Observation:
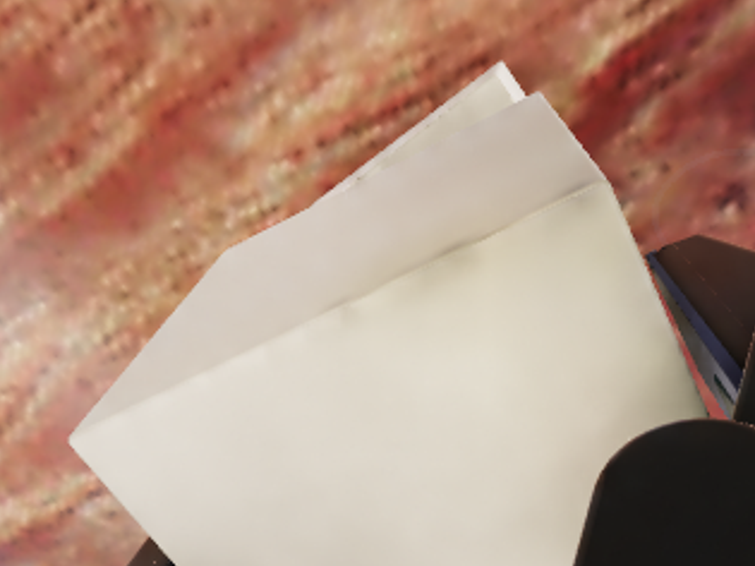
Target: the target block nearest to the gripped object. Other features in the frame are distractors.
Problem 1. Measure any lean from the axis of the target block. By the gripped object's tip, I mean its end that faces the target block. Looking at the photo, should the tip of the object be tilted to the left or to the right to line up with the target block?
To the right.
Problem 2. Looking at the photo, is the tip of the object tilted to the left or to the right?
To the left.
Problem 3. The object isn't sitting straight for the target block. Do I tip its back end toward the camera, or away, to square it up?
Toward
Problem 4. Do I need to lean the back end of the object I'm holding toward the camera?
Yes.
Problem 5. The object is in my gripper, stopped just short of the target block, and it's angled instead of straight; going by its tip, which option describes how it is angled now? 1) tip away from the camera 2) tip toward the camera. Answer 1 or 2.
2
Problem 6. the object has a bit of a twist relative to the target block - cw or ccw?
cw
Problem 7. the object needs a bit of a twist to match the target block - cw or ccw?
ccw
